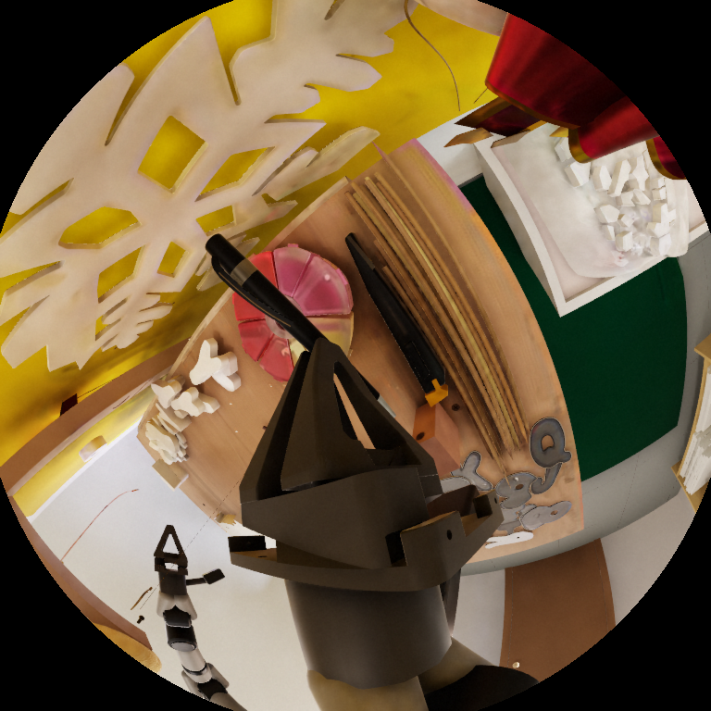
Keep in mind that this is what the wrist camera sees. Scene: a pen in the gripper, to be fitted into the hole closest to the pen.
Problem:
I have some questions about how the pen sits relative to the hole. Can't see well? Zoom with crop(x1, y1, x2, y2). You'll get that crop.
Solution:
crop(350, 380, 450, 480)
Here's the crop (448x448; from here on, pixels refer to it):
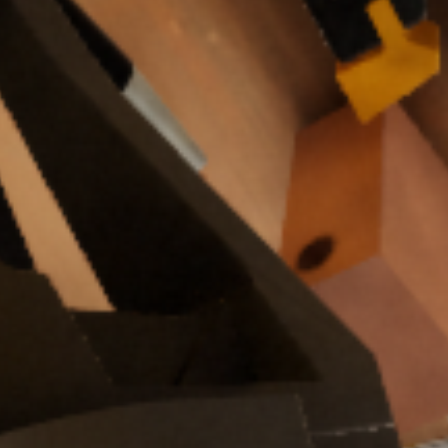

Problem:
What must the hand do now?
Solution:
Swing the pen's tail end 5.1 degrees to the right and 10.8 degrees away from the viewer, pivoting on its leading end. Shift the pen 4.2 mm to the right and 2.6 mm away from the viewer. Then push it straight in.

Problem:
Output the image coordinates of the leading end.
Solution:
[202, 167]

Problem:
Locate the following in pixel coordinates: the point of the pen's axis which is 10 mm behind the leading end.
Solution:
[158, 127]

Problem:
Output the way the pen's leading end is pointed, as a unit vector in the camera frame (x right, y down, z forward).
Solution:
[0.67, 0.66, 0.33]

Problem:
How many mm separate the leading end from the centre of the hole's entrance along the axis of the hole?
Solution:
24.5 mm

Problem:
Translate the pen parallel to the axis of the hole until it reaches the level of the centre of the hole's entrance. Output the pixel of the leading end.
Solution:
[299, 279]
